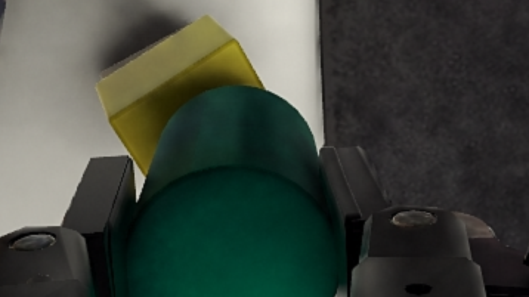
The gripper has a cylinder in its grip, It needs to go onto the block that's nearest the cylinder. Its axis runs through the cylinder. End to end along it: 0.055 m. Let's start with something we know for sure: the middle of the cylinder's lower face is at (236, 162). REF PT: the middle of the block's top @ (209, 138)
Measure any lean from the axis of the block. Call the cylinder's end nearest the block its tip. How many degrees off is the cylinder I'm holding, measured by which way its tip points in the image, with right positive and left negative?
14°
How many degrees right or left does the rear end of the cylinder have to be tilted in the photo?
14° right.
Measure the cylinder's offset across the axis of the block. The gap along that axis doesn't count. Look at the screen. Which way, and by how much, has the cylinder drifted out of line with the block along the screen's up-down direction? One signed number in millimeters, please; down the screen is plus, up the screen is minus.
+1.7 mm
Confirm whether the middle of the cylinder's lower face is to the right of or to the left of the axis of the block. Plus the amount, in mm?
right, 2.6 mm
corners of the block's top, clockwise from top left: (106, 116), (237, 37), (305, 159), (181, 236)
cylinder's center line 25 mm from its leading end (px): (236, 206)
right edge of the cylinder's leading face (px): (318, 161)
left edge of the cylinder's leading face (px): (154, 164)
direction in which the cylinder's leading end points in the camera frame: [-0.04, -0.25, 0.97]
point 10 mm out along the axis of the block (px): (221, 152)
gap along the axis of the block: 11.7 mm
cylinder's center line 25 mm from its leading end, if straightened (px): (273, 206)
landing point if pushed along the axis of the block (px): (222, 145)
